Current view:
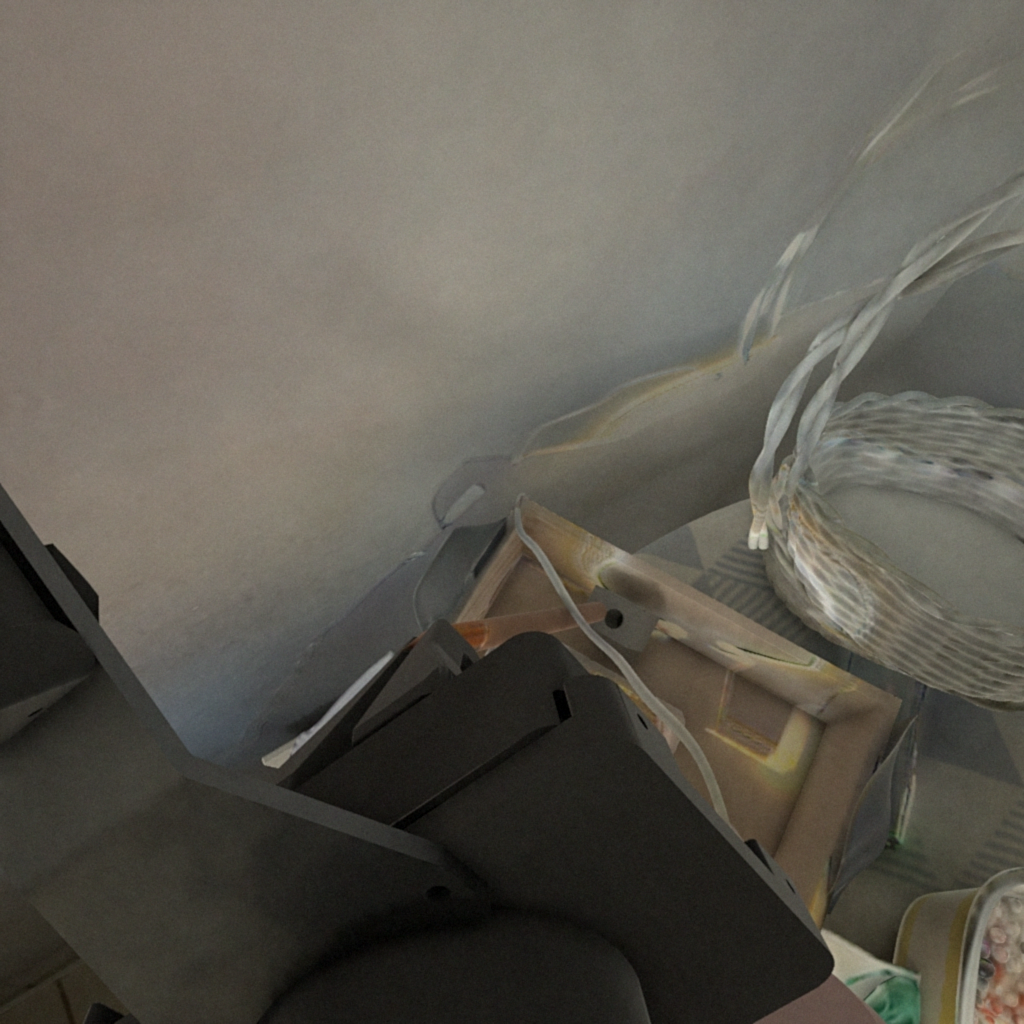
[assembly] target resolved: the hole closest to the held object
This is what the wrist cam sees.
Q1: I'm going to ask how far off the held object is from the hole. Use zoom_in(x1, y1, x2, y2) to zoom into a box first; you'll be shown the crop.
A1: zoom_in(550, 580, 650, 680)
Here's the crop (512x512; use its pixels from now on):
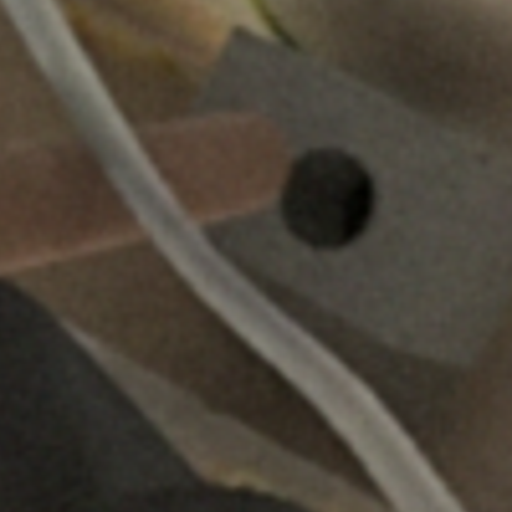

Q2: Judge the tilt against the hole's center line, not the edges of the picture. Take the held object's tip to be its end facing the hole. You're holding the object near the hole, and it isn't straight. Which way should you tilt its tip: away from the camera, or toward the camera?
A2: toward

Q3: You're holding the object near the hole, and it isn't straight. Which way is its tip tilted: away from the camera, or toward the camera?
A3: away

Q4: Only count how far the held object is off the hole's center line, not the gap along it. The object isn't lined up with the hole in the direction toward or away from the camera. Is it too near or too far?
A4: Too near

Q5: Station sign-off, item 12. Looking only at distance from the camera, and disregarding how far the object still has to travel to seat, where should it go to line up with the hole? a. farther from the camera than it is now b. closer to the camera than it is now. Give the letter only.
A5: a
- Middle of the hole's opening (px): [326, 198]
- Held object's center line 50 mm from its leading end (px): [72, 195]
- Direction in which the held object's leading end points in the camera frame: [0.39, 0.07, 0.92]
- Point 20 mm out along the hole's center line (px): [251, 172]
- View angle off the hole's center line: 23°
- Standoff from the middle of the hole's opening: 30.3 mm
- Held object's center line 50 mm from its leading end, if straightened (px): [10, 79]
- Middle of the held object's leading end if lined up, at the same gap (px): [209, 158]
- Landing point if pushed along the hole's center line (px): [358, 201]
